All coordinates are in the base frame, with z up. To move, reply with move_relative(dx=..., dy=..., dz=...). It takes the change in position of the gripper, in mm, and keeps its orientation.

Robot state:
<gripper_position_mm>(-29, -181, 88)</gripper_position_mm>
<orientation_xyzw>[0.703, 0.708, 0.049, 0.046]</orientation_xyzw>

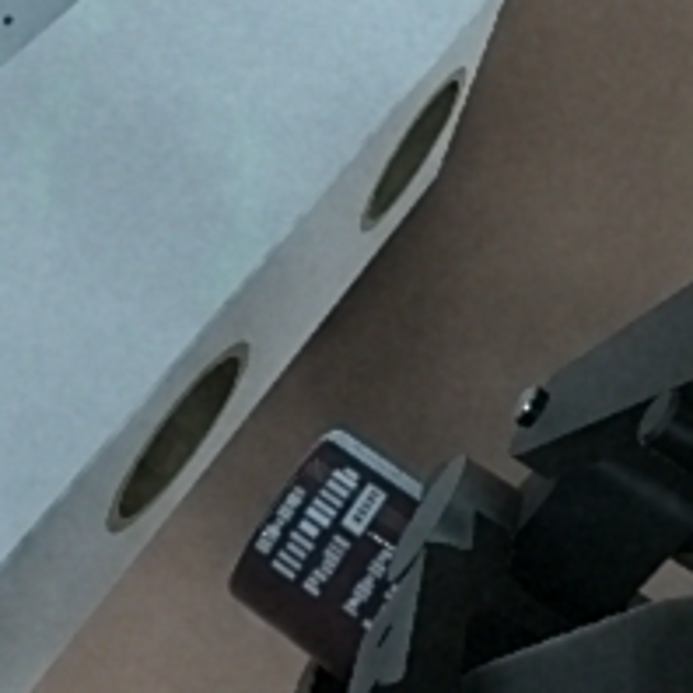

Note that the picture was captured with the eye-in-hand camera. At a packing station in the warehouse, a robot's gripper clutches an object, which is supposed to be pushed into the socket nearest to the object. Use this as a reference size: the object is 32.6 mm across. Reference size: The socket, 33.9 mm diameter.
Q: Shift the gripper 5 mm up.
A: move_relative(dx=0, dy=0, dz=5)
